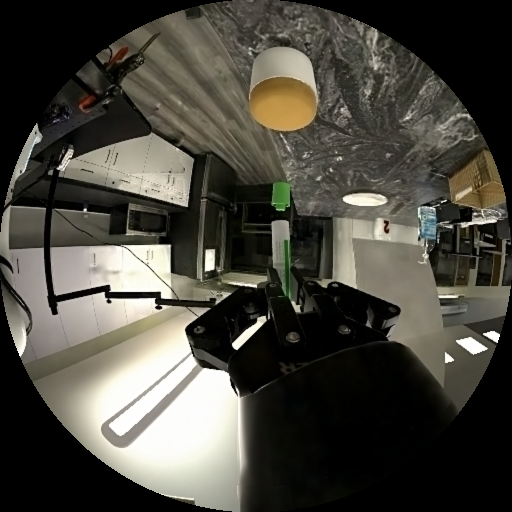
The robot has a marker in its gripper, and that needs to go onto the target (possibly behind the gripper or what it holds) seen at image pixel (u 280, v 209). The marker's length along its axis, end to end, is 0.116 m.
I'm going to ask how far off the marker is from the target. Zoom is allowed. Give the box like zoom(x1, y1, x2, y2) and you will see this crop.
zoom(230, 190, 330, 290)
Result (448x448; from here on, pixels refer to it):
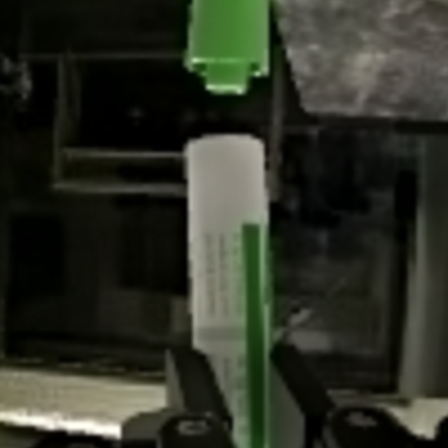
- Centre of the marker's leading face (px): (224, 143)
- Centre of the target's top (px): (226, 89)
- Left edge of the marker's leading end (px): (186, 145)
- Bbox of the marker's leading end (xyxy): [186, 133, 262, 152]
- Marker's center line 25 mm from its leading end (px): (230, 256)
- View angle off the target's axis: 78.8°
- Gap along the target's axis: 12.5 mm
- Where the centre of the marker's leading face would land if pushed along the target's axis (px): (227, 87)
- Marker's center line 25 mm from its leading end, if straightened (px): (217, 257)
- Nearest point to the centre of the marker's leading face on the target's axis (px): (223, 144)

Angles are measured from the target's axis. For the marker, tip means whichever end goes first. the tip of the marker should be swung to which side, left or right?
right

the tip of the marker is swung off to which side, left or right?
left

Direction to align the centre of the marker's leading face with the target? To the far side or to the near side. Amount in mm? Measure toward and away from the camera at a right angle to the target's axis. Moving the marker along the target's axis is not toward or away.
Unclear from this view: somewhere between 6.0 mm to the near side and 16.0 mm to the far side. I'd look again from closer, or from another side.
